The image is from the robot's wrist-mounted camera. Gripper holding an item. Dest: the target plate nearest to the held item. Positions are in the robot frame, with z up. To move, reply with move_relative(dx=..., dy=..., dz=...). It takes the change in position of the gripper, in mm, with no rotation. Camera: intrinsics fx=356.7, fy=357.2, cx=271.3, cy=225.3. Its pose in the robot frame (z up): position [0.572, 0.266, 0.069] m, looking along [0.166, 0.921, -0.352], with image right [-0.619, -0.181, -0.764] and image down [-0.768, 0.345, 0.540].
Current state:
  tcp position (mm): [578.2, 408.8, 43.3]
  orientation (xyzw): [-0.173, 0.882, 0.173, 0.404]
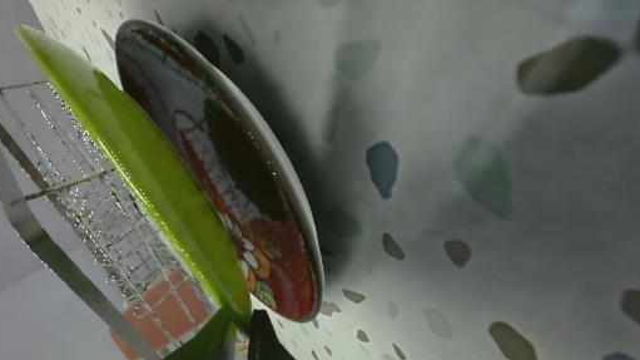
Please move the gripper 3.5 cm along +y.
move_relative(dx=0.0, dy=35.0, dz=0.0)
